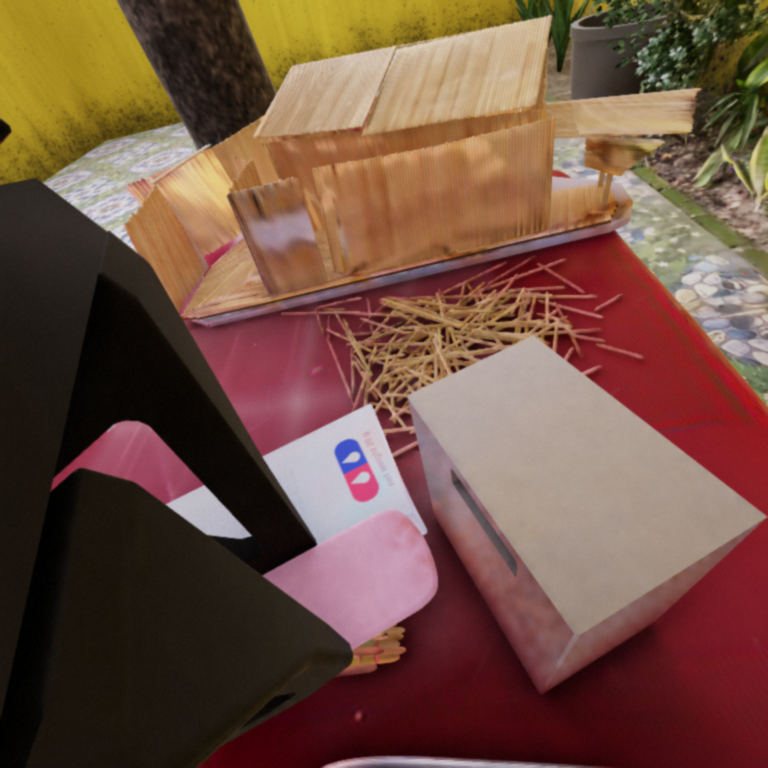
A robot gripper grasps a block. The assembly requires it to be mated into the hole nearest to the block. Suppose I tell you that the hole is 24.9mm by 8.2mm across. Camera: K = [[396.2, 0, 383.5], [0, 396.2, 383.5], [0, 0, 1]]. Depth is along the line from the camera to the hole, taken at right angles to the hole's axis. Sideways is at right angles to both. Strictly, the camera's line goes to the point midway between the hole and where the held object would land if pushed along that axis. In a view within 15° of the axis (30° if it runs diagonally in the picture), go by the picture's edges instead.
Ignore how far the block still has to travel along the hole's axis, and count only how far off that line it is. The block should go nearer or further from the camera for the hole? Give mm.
Nearer, 14 mm.
